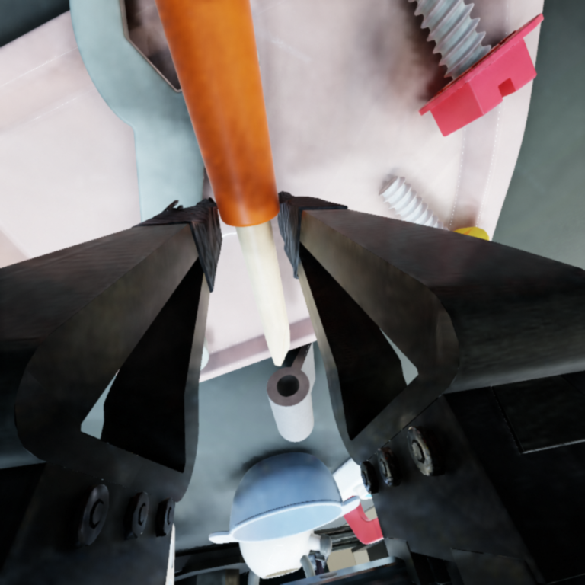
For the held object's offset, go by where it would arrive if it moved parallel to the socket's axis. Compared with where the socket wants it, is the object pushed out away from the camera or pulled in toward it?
Pushed out

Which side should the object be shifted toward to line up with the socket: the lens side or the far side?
the lens side

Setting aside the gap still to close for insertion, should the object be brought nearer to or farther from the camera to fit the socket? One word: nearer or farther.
nearer

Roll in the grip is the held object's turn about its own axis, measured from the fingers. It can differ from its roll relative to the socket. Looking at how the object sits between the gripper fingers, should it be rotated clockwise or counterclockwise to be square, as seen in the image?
Counterclockwise
